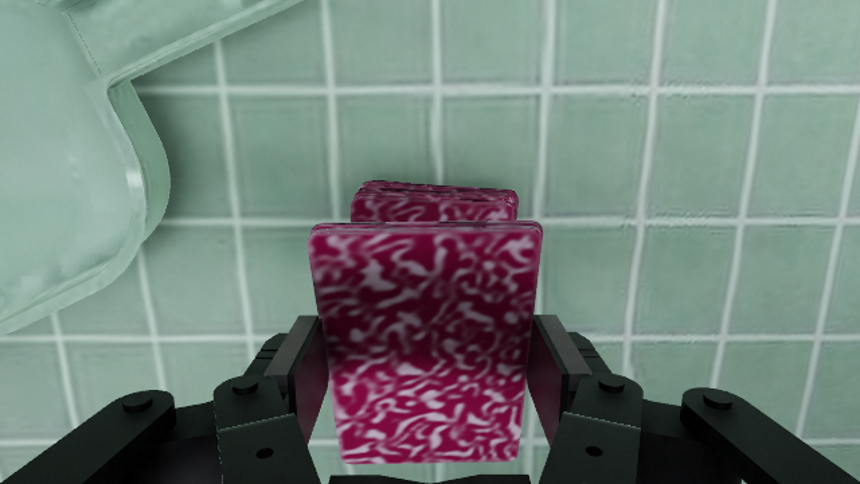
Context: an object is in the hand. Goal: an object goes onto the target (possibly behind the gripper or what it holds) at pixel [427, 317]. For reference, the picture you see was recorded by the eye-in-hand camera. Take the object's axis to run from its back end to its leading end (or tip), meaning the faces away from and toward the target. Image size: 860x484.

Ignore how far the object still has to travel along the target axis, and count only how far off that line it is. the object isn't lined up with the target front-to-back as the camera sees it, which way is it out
forward, toward the camera

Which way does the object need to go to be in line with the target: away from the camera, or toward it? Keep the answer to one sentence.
It needs to go away from the camera.

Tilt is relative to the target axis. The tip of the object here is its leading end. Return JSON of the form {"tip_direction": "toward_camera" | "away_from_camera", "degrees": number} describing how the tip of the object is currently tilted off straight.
{"tip_direction": "toward_camera", "degrees": 16}

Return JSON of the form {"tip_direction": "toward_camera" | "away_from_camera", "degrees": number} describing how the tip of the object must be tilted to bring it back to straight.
{"tip_direction": "away_from_camera", "degrees": 16}

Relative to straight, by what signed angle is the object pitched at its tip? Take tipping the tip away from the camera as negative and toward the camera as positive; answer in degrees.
+16°

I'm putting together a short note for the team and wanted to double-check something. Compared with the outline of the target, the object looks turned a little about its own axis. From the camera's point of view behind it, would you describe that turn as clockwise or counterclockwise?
Counterclockwise

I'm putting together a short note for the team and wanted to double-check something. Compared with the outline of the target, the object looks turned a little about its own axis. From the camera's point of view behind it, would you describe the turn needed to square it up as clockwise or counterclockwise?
Clockwise

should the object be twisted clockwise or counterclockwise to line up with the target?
clockwise
